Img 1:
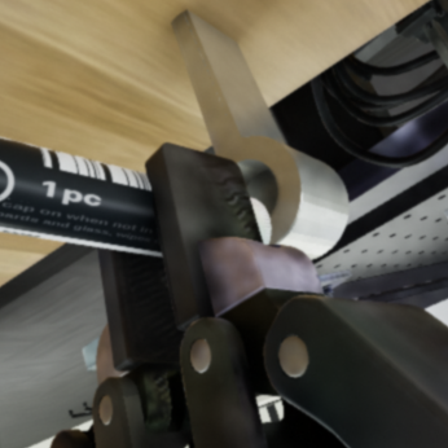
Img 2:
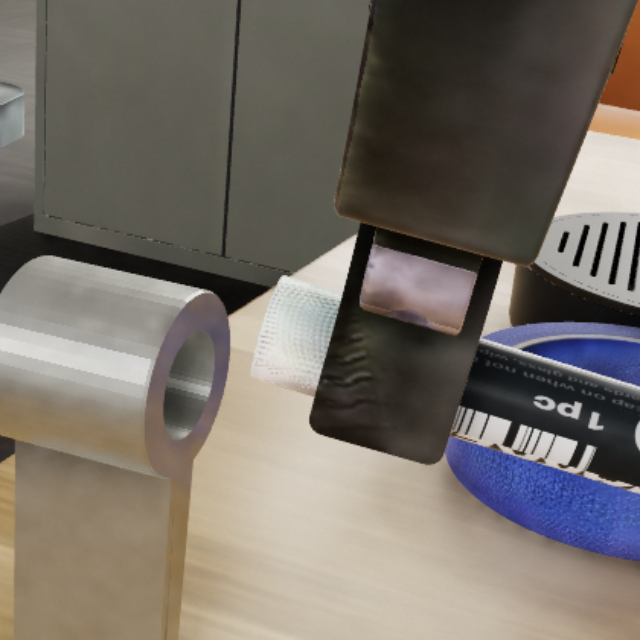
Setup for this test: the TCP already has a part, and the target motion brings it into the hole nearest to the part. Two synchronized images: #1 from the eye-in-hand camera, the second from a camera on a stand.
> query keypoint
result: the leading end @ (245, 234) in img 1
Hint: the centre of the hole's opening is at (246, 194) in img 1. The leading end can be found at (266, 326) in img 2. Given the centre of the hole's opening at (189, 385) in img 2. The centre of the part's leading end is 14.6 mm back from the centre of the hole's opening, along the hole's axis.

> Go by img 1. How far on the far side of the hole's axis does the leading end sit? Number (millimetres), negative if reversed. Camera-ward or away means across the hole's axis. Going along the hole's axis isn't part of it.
-11.5

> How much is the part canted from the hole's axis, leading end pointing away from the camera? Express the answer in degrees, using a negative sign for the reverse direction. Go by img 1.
-16

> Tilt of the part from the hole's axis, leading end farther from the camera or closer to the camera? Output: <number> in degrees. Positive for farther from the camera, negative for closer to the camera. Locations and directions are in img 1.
-16

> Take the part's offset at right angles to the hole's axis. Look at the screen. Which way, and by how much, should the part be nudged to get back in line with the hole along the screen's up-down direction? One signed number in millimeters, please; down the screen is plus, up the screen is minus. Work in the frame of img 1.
-10.3 mm

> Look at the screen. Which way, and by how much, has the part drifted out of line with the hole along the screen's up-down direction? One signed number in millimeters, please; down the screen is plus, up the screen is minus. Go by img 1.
+10.3 mm
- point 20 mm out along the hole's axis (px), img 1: (205, 182)
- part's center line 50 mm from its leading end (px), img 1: (59, 196)
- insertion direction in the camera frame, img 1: [0.62, 0.18, 0.76]
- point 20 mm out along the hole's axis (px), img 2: (294, 410)
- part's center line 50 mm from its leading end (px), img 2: (552, 413)
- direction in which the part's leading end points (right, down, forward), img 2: [-0.96, -0.29, 0.02]
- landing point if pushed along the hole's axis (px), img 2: (188, 308)
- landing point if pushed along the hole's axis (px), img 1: (273, 239)
